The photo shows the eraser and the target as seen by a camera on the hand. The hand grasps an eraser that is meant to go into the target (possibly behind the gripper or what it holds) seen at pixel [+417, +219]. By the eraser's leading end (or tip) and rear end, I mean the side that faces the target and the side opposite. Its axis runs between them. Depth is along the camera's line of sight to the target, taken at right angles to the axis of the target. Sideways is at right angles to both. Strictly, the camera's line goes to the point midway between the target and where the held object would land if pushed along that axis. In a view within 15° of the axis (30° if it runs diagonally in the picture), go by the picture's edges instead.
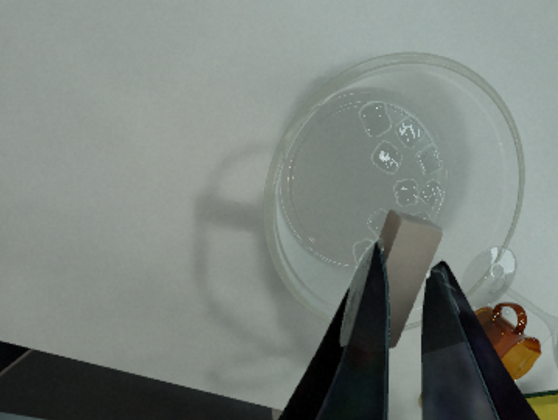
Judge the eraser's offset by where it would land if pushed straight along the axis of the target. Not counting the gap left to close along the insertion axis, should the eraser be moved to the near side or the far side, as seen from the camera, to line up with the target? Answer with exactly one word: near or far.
far
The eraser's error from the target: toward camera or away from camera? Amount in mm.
Toward camera, 19 mm.
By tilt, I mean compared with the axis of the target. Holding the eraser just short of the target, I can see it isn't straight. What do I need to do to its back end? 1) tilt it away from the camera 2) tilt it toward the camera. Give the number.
1
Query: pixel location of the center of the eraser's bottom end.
(388, 276)
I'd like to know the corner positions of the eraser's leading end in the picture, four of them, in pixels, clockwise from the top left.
(389, 208), (433, 221), (388, 333), (346, 329)
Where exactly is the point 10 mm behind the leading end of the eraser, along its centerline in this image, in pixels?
(397, 289)
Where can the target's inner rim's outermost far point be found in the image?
(480, 281)
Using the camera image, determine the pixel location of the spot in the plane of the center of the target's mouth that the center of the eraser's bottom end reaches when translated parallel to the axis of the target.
(359, 239)
